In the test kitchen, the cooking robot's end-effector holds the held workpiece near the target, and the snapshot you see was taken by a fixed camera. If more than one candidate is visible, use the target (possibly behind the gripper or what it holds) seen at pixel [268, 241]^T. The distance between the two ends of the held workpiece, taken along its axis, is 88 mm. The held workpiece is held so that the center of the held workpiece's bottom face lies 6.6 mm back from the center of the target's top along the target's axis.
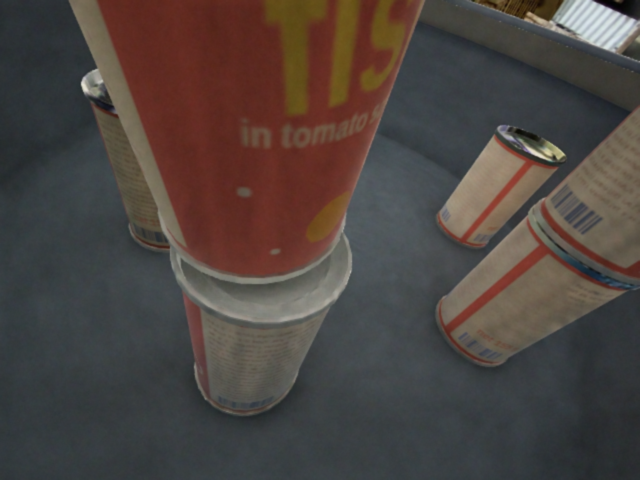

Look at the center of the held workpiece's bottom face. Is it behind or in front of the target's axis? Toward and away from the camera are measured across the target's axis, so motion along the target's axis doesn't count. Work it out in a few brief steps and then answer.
Bottom at (258, 204), target at (268, 241)
Gap along the axis ≈ 6.6 mm
Pushed straight on, it lands at (256, 221)
Its miss has a component of 18.2 px away from the viewer
Scale that way ≈ 2.4 px/mm
Offset = 18.2 / 2.4 = 7.6 mm
Answer: Behind

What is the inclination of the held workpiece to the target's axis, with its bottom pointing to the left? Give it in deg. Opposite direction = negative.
-4

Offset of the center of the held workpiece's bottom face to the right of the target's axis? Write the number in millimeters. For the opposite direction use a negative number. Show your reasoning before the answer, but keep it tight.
Bottom at (258, 204), target at (268, 241)
Gap along the axis ≈ 6.6 mm
Pushed straight on, it lands at (256, 221)
Its miss has a component of 14.4 px to the left
Scale that way ≈ 3.44 px/mm
Offset = 14.4 / 3.44 = 4.2 mm
Answer: -4.2

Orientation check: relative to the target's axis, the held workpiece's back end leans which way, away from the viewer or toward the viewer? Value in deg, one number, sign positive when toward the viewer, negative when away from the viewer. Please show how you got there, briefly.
If it were straight, the held workpiece would be seen about 50° from end-on
It's seen about 42° from end-on
Its back end leans 50 - 42 = 8° toward the viewer, so its bottom points away from the viewer
Answer: 8

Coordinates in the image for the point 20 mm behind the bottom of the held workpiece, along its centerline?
(258, 147)

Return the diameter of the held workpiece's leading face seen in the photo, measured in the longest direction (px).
184

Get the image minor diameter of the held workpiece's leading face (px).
137

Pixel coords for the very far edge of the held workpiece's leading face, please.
(266, 148)

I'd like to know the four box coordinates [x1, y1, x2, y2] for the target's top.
[169, 186, 352, 322]

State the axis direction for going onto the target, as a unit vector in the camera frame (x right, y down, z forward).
[-0.23, 0.67, 0.70]

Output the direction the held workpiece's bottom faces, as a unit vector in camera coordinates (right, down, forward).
[-0.17, 0.57, 0.80]

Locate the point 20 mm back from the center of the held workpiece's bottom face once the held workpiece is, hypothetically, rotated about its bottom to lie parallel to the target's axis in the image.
(265, 141)

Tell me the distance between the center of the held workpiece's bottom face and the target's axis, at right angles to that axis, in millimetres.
8.7
